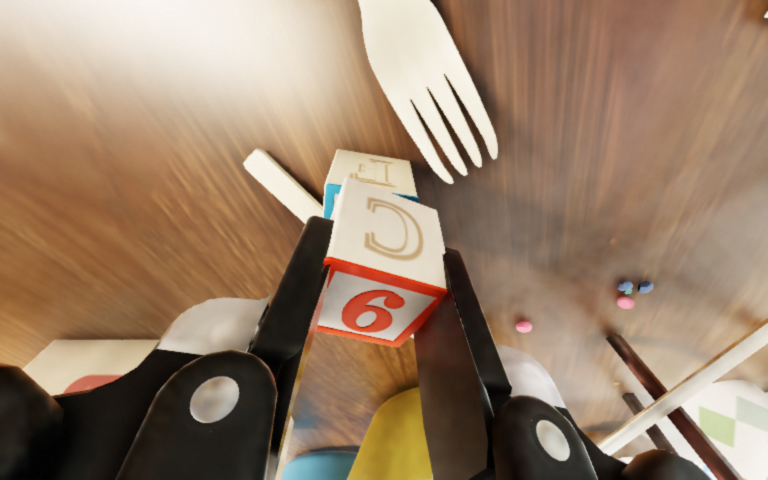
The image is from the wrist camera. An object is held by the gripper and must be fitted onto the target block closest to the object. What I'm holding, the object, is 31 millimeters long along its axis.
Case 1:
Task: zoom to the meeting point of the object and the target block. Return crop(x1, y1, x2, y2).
crop(260, 140, 510, 390)
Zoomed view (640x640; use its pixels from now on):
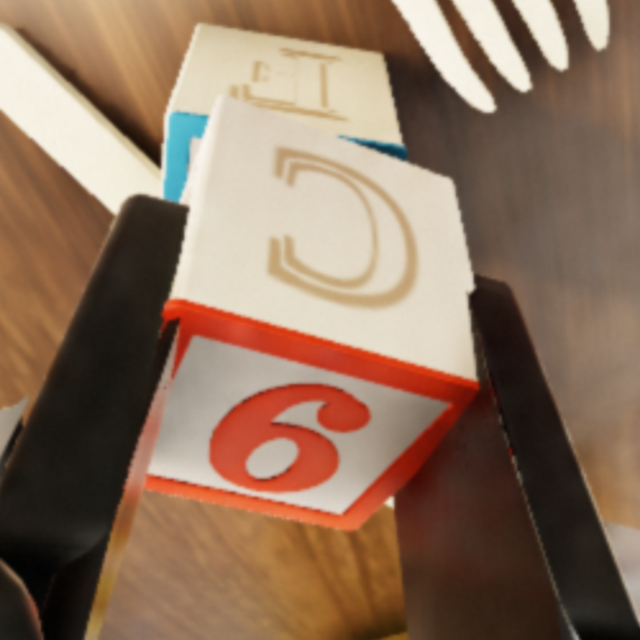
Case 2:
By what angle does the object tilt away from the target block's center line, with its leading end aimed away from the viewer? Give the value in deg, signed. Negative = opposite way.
-7
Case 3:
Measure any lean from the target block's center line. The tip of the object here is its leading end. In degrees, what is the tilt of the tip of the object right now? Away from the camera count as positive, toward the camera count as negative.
-7°
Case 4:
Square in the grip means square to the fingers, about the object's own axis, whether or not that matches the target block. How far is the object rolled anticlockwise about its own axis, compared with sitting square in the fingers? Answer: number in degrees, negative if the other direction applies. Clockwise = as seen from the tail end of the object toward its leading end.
-6
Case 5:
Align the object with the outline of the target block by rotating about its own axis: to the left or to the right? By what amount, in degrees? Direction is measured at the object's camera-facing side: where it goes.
left, 13 degrees
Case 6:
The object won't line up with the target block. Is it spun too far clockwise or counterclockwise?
It's spun 13° too far clockwise.
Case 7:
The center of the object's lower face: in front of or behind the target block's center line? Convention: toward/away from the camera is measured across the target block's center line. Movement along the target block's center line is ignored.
in front
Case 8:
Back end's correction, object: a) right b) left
a
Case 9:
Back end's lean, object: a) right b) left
b
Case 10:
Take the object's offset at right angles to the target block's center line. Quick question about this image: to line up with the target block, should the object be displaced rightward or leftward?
It should be displaced leftward.
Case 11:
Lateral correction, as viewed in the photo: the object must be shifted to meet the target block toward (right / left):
Left
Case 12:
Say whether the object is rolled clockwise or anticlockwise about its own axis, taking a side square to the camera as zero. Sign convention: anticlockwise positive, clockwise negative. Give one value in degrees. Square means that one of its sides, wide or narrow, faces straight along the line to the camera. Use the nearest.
-17
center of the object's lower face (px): (294, 226)
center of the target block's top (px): (271, 228)
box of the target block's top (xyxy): [153, 110, 409, 323]
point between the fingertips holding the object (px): (302, 305)
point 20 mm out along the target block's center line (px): (262, 334)
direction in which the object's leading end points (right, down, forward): [0.04, -0.69, 0.73]
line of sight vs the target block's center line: 34 degrees
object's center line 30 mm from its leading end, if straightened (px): (287, 413)
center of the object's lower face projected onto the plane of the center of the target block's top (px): (295, 216)
